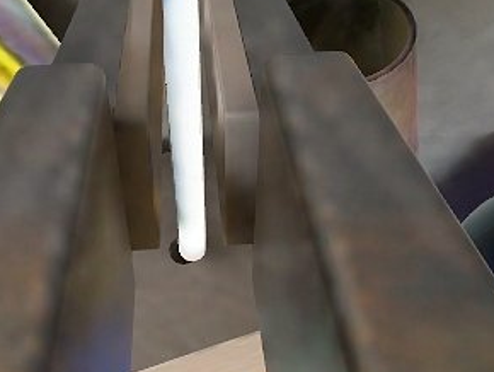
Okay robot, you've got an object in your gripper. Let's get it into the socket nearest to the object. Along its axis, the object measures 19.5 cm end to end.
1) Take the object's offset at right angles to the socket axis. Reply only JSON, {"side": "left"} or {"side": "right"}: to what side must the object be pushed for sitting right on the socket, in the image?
{"side": "left"}

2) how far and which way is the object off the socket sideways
2.7 mm right

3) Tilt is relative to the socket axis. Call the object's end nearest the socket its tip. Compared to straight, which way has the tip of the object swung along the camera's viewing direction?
Toward the camera

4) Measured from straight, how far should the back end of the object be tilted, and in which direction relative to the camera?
4°, toward the camera

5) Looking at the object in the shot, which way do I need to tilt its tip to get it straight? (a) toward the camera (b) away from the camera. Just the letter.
b
